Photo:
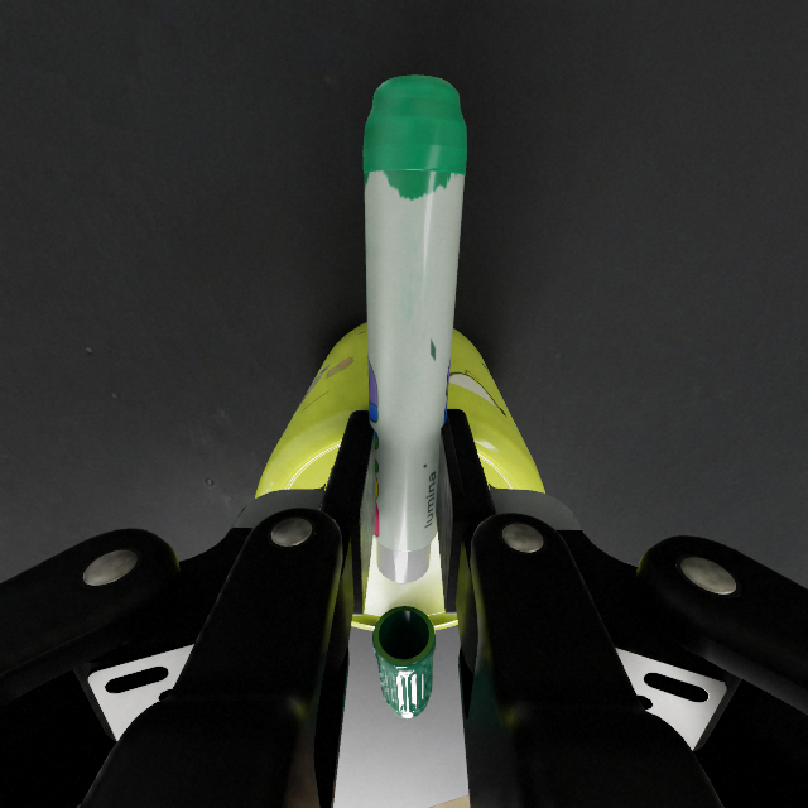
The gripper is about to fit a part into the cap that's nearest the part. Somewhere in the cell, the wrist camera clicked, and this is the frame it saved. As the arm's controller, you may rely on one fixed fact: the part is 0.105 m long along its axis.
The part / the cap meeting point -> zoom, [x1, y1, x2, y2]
[270, 450, 570, 750]
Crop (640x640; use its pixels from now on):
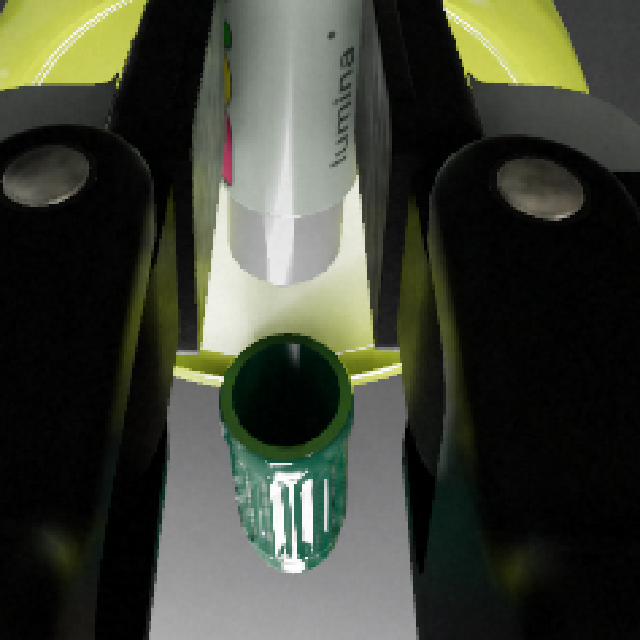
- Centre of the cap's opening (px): (286, 392)
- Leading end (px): (282, 281)
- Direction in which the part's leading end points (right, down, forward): [-0.02, 0.90, 0.43]
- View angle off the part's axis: 40°
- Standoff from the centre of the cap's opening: 23.9 mm
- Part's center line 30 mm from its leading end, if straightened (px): (271, 87)
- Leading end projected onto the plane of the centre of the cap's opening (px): (290, 404)

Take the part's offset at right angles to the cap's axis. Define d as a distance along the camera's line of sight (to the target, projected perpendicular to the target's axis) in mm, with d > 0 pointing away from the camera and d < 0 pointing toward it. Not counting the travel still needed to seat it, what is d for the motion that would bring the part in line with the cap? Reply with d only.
1.7

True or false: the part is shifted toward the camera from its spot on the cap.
True

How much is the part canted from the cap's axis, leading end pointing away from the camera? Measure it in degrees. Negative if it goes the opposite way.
0

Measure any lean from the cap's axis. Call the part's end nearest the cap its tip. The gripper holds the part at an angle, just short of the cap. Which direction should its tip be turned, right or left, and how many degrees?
Right, 3 degrees

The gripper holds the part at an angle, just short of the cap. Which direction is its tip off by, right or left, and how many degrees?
Left, 3 degrees
